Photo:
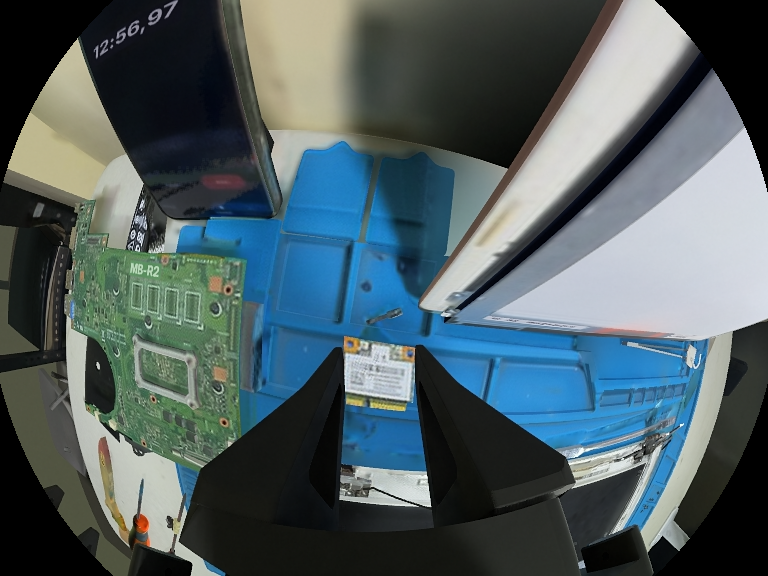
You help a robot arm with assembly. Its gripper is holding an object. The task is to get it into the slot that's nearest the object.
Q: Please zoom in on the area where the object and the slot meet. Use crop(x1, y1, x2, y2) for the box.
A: crop(190, 140, 620, 570)
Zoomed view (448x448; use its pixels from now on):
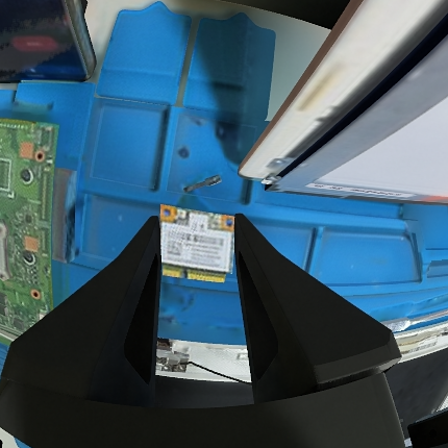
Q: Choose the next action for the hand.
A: Tilt the object's rear end 9 degrees to the far side, pivoting on its leading end. Move the object 3.8 mm to the far side. Then push it straight in.
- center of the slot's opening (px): (196, 246)
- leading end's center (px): (196, 243)
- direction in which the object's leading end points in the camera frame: [-0.01, 0.21, 0.98]
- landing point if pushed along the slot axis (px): (196, 238)
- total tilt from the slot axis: 9 degrees
